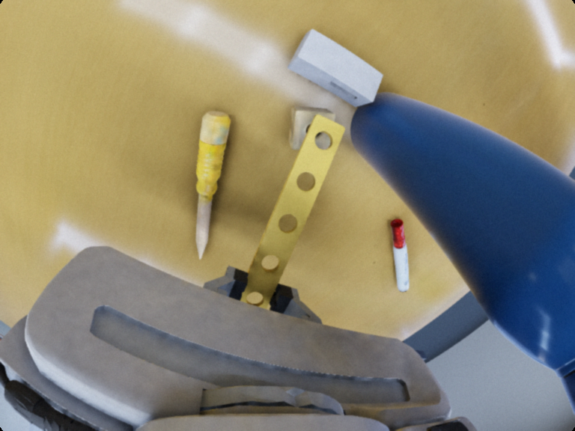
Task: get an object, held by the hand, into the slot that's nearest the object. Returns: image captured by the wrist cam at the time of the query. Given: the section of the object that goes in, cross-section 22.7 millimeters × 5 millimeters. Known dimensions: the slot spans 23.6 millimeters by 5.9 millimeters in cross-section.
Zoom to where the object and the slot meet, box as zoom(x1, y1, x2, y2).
zoom(240, 70, 430, 260)
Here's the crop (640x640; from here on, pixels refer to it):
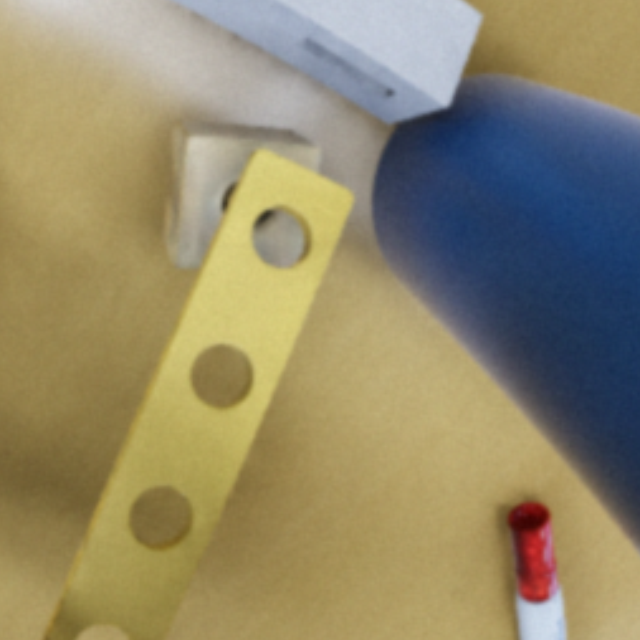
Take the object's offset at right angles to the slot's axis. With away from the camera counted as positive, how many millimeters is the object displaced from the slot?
-6.3 mm
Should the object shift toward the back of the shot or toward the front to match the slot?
Toward the back
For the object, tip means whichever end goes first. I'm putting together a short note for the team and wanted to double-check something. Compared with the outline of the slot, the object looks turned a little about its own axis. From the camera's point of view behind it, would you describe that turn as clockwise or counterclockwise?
Counterclockwise
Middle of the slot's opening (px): (347, 68)
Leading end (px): (306, 170)
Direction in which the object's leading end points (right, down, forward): [0.40, -0.91, -0.09]
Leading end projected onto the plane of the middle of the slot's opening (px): (354, 58)
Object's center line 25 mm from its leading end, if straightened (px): (259, 280)
